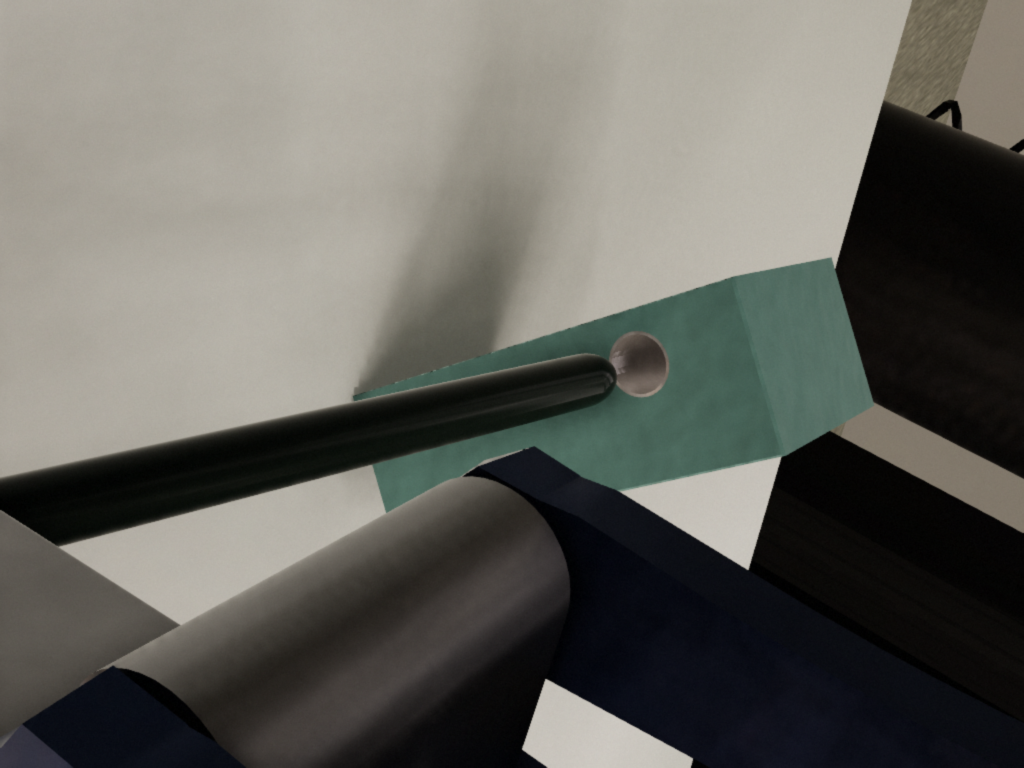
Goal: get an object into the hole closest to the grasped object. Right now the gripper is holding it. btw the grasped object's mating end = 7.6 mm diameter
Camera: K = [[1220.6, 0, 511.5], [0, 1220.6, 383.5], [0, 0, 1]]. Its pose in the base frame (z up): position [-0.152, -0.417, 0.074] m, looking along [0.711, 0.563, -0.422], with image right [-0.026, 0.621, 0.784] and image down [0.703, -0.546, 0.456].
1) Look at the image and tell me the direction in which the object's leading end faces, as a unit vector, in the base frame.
[0.41, 0.90, 0.13]
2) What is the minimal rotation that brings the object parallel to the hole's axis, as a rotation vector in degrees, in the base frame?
[-7, 4, -4]
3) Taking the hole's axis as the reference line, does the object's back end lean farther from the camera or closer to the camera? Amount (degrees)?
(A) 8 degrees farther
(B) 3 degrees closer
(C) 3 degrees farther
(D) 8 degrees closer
A
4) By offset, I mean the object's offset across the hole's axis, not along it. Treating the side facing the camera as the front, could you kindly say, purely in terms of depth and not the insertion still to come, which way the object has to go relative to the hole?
Toward the front
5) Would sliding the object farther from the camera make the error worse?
Yes
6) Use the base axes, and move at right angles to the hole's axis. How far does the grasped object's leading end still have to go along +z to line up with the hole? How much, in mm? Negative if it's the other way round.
1.4
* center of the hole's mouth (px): [638, 364]
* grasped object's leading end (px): [609, 374]
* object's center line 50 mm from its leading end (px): [346, 436]
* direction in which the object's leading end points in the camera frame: [0.65, -0.15, 0.74]
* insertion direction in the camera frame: [0.53, -0.15, 0.83]
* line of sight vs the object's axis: 37 degrees
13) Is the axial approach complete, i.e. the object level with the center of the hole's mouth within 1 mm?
no
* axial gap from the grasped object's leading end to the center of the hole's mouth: 5.4 mm
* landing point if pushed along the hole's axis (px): [626, 369]
